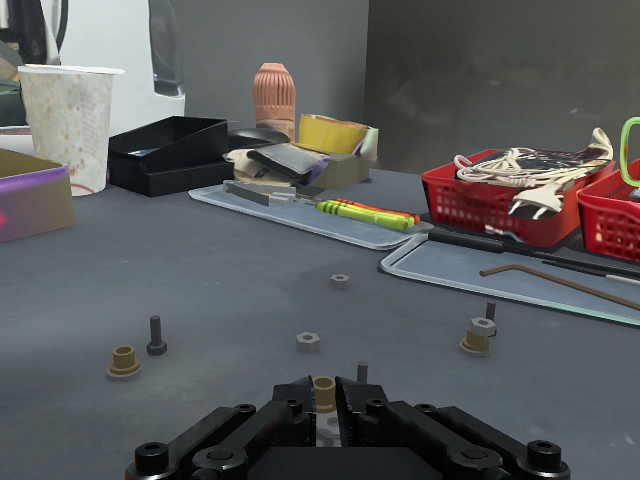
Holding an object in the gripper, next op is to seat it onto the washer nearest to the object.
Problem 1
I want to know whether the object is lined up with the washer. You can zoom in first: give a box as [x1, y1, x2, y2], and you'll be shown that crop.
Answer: [250, 360, 370, 480]
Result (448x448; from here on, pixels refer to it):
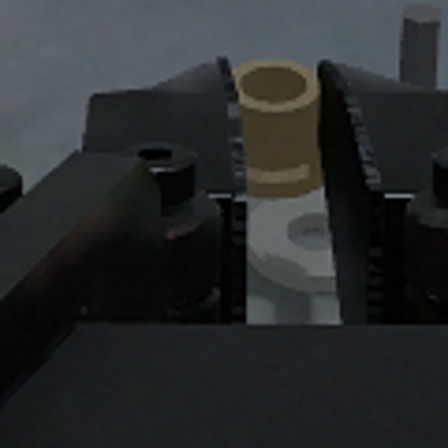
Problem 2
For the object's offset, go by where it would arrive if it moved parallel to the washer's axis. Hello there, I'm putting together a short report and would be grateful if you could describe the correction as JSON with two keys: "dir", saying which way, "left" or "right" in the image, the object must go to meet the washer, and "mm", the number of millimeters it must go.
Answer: {"dir": "right", "mm": 5}
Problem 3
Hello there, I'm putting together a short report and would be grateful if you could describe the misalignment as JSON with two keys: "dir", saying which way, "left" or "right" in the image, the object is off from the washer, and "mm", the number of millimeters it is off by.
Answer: {"dir": "left", "mm": 5}
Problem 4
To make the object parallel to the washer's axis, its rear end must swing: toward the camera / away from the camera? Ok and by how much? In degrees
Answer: Away, 1 deg
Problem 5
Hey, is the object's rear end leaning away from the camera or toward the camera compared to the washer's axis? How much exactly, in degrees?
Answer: Toward, 1 deg
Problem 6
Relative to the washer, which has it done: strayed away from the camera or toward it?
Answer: toward
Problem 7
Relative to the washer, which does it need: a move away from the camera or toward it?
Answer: away
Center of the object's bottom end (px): (271, 159)
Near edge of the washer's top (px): (316, 277)
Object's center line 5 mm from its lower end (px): (272, 118)
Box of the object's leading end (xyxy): [205, 122, 337, 199]
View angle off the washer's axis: 55 deg
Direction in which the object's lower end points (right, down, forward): [-0.02, 0.95, 0.32]
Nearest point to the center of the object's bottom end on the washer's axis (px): (322, 106)
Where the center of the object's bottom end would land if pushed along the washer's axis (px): (267, 289)
